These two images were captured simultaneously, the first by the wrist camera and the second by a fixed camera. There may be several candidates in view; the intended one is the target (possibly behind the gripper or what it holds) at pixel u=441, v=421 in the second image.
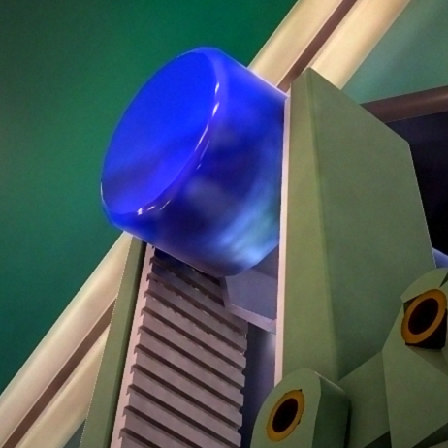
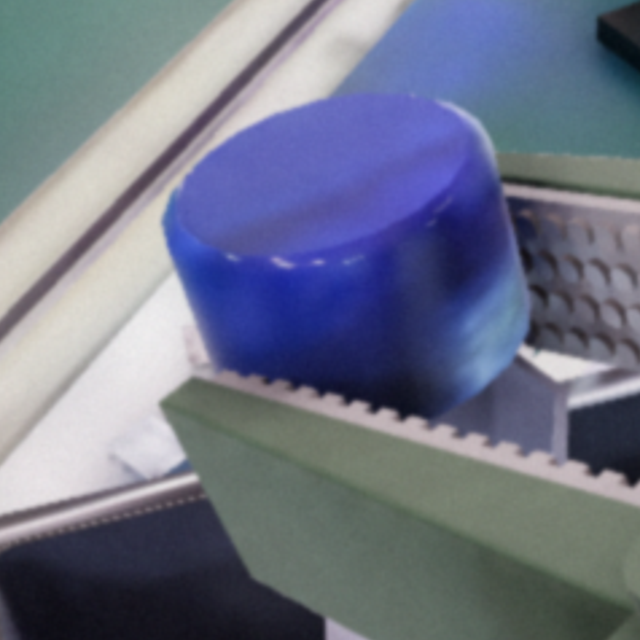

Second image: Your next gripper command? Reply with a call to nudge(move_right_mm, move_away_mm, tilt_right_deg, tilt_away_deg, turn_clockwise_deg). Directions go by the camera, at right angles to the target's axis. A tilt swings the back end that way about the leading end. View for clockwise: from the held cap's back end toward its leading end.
nudge(6.9, -8.8, 13, -5, 0)
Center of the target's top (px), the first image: (277, 249)
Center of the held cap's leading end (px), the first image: (251, 187)
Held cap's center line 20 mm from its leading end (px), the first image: (163, 136)
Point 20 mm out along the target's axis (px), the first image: (201, 214)
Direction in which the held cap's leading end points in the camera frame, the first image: [0.75, 0.44, 0.49]
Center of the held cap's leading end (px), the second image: (374, 338)
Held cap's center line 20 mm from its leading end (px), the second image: (327, 182)
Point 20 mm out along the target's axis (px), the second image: (440, 273)
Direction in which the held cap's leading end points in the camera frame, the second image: [0.18, 0.83, 0.53]
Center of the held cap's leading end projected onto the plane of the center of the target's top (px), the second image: (375, 366)
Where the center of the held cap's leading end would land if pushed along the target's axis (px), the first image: (265, 195)
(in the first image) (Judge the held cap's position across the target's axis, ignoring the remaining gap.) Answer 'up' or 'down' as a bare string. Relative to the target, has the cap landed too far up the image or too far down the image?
up
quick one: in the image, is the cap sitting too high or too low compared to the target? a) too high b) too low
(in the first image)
a
